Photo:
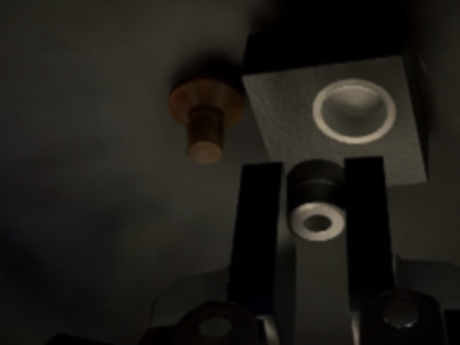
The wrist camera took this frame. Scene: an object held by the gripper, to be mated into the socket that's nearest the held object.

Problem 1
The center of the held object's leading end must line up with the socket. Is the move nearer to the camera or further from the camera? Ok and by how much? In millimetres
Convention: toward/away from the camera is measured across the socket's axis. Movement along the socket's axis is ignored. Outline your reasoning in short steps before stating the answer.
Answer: Leading end at (317, 179), socket at (354, 112)
Gap along the axis ≈ 18.5 mm
Pushed straight in, it lands at (324, 111)
Its miss has a component of 2.3 px further from the camera
Scale that way ≈ 4.12 px/mm
Offset = 2.3 / 4.12 = 0.6 mm
So: nearer, 0.6 mm
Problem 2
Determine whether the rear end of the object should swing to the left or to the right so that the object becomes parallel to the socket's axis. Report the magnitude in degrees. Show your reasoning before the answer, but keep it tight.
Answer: Leading end at (317, 179)
10 mm back along its center line: (317, 223)
If it were straight, that would be at (313, 220)
The difference has a component of 5.1 px to the right
At about 5.92 px/mm, that's 5.1 / 5.92 = 0.9 mm
Its rear end leans asin(0.9 / 10) = 5° that way, so its leading end points to the left
So: left, 5°
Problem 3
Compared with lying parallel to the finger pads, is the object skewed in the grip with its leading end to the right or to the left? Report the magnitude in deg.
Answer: 0°
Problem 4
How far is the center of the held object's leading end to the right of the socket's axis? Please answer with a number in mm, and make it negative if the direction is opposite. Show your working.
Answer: Leading end at (317, 179), socket at (354, 112)
Gap along the axis ≈ 18.5 mm
Pushed straight in, it lands at (324, 111)
Its miss has a component of 29.3 px to the left
Scale that way ≈ 5.34 px/mm
Offset = 29.3 / 5.34 = 5.5 mm
So: -5.5
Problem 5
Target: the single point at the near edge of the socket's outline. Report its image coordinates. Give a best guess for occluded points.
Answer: (356, 85)
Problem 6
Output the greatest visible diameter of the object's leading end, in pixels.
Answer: 63 px
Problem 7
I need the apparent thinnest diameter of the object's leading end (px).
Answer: 42 px
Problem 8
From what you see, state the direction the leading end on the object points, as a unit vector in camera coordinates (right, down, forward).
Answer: [0.00, -0.76, 0.65]
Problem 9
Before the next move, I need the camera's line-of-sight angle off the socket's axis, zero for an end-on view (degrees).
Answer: 40°
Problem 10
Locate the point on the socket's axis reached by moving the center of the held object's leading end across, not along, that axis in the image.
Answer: (348, 180)
